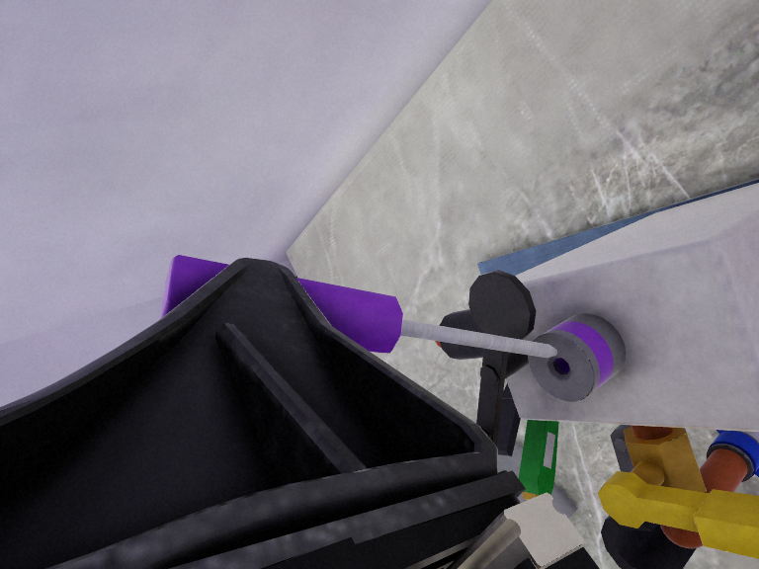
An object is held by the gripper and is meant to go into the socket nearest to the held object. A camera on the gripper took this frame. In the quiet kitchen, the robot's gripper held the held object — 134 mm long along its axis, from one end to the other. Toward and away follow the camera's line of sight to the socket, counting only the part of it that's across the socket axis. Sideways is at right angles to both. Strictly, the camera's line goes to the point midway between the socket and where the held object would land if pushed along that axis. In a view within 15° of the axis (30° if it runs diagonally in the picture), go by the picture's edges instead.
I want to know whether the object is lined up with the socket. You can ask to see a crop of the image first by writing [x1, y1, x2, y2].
[480, 250, 630, 400]
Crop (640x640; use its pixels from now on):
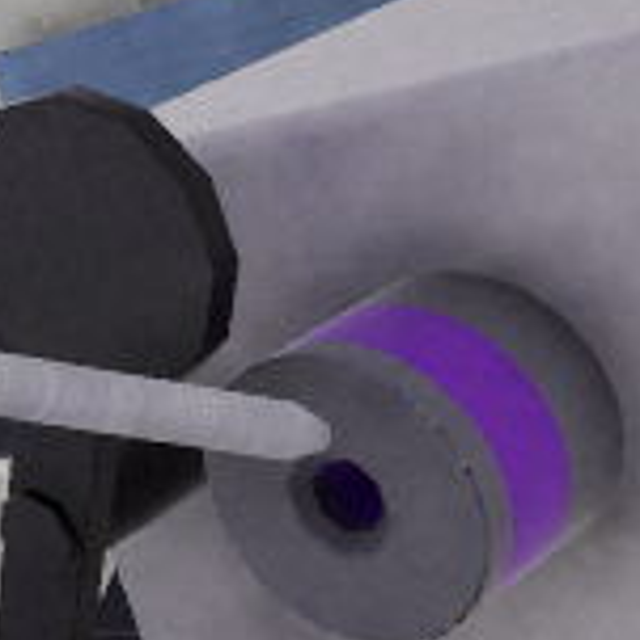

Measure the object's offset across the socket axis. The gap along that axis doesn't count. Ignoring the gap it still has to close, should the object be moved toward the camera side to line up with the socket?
No

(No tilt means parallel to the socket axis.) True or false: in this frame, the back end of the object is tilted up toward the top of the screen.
True

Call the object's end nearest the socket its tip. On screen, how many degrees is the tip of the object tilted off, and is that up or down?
28°, down

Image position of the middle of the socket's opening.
(338, 502)

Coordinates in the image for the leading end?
(320, 436)

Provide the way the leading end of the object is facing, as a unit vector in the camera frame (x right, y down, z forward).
[0.88, 0.18, 0.45]

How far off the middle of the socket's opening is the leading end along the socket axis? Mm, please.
5 mm

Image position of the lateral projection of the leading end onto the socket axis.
(304, 525)

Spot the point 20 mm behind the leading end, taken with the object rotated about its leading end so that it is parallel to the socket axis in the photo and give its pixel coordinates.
(180, 525)
